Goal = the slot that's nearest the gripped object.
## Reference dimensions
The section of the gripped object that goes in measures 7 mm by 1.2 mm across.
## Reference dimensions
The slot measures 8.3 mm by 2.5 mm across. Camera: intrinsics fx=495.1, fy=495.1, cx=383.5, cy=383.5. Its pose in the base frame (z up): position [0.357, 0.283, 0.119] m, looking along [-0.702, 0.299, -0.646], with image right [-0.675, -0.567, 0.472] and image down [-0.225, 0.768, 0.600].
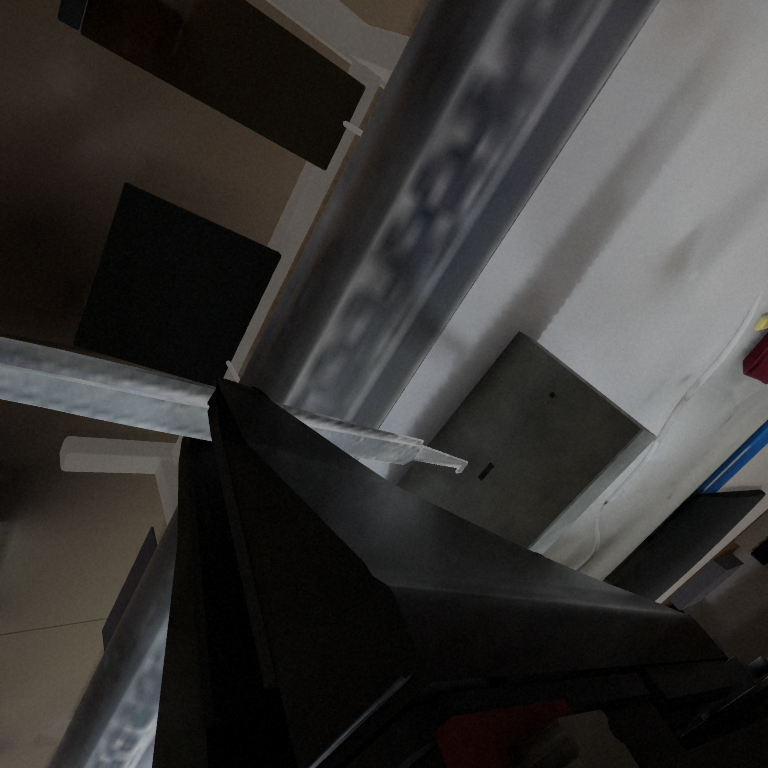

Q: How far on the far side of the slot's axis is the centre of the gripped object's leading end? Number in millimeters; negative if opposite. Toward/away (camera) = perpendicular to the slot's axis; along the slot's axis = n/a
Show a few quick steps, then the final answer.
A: Leading end at [464, 467], slot at [485, 471]
Gap along the axis ≈ 10.8 mm
Pushed straight in, it lands at [479, 470]
Its miss has a component of 6.6 px to the far side
Scale that way ≈ 2.13 px/mm
Offset = 6.6 / 2.13 = 3.1 mm
=> 3.1

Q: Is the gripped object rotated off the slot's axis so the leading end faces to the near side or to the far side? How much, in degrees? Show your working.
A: If it were straight, the gripped object would be seen about 34° from end-on
It's seen about 31° from end-on
Its back end leans 34 - 31 = 3° to the near side, so its leading end points to the far side
=> 3° to the far side

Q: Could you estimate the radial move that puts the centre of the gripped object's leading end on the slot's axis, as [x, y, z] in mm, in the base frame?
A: [0.0, -1.7, 2.6]

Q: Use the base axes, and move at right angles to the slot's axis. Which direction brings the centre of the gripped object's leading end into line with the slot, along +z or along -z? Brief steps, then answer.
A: Move toward the bottom of the picture ≈ 0.1 mm, along [0.00, 0.81, 0.58]
Move to the far side ≈ -3.1 mm, along [0.00, 0.58, -0.81]
z: 0.1 × 0.58 + -3.1 × -0.81 = 2.6 mm
=> +z

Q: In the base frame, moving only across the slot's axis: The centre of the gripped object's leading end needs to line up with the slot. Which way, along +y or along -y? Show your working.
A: Move toward the bottom of the picture ≈ 0.1 mm, along [0.00, 0.81, 0.58]
Move to the far side ≈ -3.1 mm, along [0.00, 0.58, -0.81]
y: 0.1 × 0.81 + -3.1 × 0.58 = -1.7 mm
=> -y

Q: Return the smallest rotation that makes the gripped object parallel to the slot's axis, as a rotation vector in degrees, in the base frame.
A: [0, 3, 2]

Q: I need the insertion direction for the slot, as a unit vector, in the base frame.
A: [-1.00, 0.00, 0.00]
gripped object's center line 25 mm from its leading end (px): [428, 460]
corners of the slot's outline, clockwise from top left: [490, 462], [494, 466], [481, 481], [477, 476]
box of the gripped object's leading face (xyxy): [459, 461, 470, 473]
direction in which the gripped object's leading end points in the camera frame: [0.63, 0.22, 0.74]
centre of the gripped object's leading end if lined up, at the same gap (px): [471, 468]
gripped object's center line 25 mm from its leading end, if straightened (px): [425, 459]
